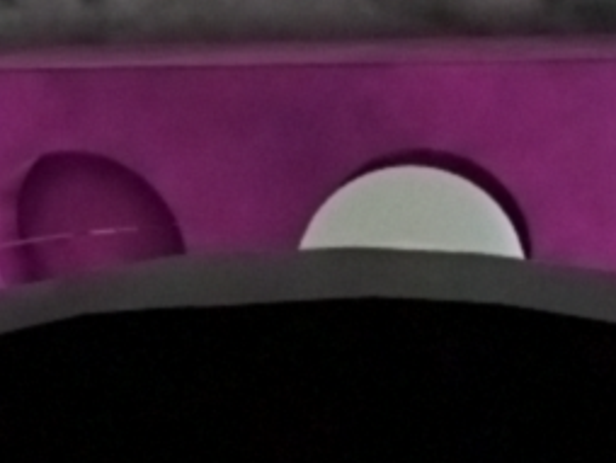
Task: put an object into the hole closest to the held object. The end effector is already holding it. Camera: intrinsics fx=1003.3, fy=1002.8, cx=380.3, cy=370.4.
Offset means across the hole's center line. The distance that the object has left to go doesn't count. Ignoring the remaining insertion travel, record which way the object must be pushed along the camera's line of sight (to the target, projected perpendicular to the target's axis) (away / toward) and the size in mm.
Away, 1.7 mm
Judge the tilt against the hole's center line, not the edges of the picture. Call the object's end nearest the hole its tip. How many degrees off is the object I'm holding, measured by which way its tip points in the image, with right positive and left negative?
-6°
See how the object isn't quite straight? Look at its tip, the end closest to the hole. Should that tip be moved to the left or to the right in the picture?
Right
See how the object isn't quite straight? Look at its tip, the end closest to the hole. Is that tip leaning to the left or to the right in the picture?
Left
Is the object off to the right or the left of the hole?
It's off to the left.
